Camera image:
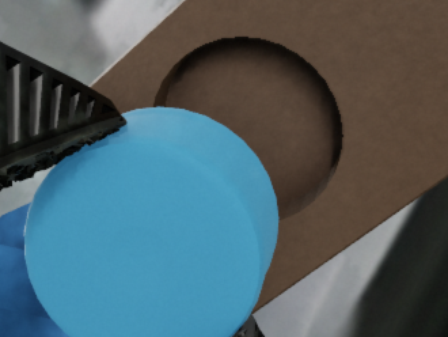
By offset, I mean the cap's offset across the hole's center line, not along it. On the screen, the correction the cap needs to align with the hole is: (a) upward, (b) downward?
(a) upward
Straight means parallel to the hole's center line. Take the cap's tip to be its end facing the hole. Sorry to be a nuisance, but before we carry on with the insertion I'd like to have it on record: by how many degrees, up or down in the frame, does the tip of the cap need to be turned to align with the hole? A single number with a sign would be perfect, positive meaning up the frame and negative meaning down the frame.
+3°
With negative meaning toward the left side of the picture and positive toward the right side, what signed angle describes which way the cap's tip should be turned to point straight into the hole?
+4°
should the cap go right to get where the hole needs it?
yes
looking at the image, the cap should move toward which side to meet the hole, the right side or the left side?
the right side
